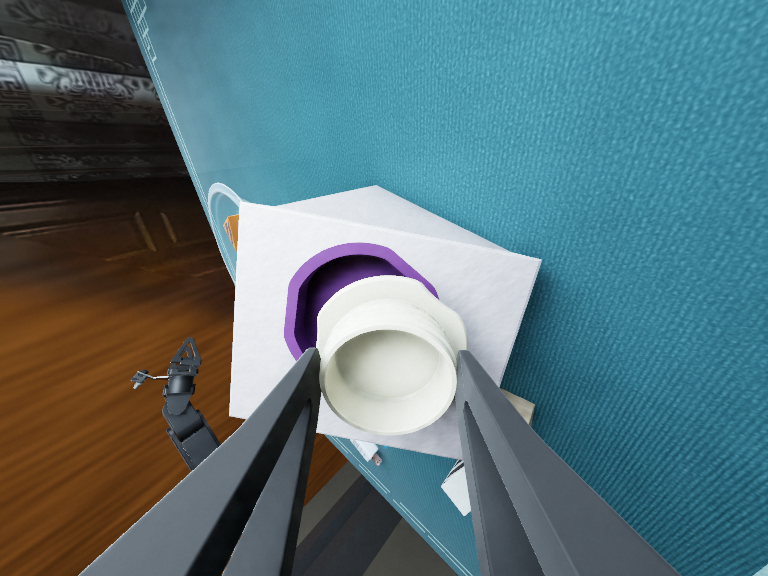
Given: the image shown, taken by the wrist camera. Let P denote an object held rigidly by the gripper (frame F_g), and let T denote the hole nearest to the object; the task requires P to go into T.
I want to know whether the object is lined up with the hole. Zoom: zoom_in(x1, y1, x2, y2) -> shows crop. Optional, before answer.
zoom_in(160, 100, 540, 480)
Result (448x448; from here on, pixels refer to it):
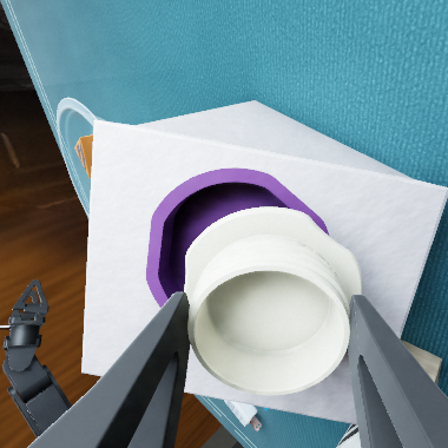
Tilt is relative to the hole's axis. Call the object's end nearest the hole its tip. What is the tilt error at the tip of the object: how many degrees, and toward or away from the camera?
7° toward the camera
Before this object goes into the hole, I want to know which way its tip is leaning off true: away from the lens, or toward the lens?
Toward the lens
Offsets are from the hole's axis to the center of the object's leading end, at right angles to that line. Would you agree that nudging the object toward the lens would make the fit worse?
No
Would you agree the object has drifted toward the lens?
No
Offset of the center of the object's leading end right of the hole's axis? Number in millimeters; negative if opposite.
+14
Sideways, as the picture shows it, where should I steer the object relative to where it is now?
Further left
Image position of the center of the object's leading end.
(269, 291)
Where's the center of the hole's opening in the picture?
(236, 264)
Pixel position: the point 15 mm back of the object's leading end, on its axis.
(268, 319)
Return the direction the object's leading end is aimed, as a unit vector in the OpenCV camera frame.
[0.03, -0.35, 0.94]
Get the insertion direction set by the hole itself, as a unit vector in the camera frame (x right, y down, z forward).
[0.04, -0.24, 0.97]
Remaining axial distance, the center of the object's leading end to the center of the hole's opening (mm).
16 mm
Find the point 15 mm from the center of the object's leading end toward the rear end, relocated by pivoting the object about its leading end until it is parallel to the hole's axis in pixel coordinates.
(268, 314)
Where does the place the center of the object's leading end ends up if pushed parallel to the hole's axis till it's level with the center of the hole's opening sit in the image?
(270, 273)
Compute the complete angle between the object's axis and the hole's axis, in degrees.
7
